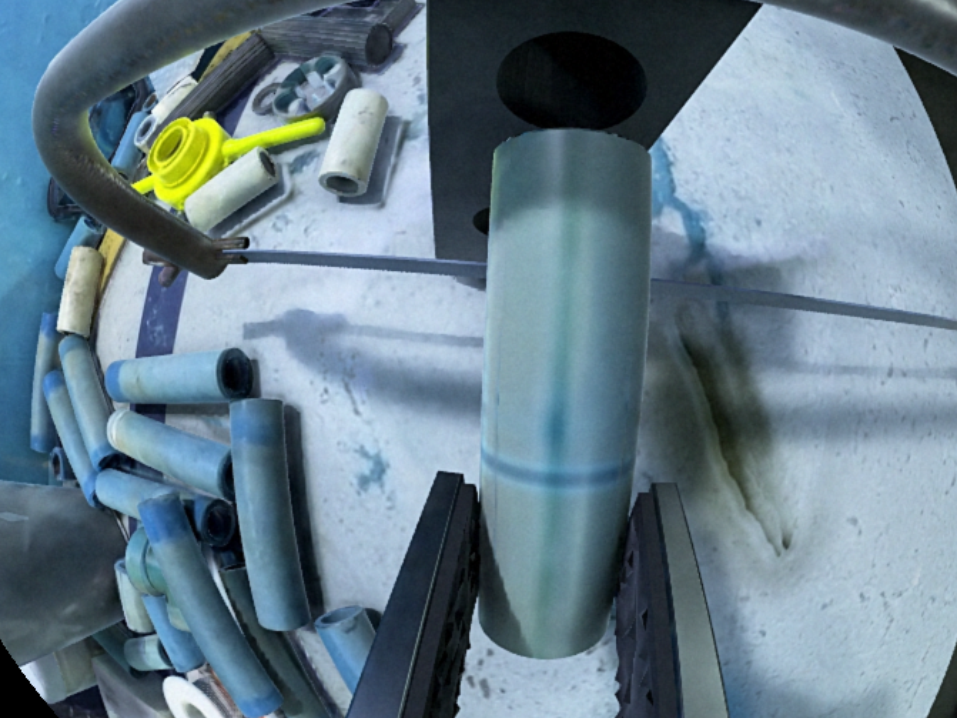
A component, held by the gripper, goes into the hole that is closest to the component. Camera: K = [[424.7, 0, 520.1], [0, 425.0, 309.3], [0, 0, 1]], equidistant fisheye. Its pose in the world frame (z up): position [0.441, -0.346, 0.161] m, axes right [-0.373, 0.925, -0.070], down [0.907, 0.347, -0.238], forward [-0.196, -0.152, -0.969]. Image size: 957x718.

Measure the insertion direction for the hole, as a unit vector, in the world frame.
[-0.95, -0.30, 0.00]
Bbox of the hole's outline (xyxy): [496, 32, 647, 132]

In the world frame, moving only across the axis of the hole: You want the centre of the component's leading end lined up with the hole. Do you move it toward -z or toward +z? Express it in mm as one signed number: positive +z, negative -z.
0.2
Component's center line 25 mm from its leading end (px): (566, 320)
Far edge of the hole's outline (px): (570, 132)

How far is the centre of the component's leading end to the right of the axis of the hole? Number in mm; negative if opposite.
0.4

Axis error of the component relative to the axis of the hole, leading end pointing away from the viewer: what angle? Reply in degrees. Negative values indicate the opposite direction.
-15

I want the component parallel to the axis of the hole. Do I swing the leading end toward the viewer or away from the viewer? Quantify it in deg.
15° away
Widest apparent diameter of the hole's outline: 151 px
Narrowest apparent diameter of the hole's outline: 101 px
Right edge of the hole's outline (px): (646, 93)

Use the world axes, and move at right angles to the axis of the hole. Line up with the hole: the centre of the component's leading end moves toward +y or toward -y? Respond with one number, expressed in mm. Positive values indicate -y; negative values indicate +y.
0.4
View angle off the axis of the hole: 46°
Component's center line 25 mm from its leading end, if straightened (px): (566, 315)
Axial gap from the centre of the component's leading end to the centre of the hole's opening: 14.6 mm
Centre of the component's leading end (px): (572, 157)

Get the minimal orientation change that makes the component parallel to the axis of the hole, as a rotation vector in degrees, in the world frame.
[5, -14, 0]

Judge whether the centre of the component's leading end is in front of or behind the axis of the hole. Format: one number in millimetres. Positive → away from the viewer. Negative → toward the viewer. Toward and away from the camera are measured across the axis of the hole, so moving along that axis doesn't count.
0.2

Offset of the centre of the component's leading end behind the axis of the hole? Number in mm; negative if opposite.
0.2
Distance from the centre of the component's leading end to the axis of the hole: 0.5 mm
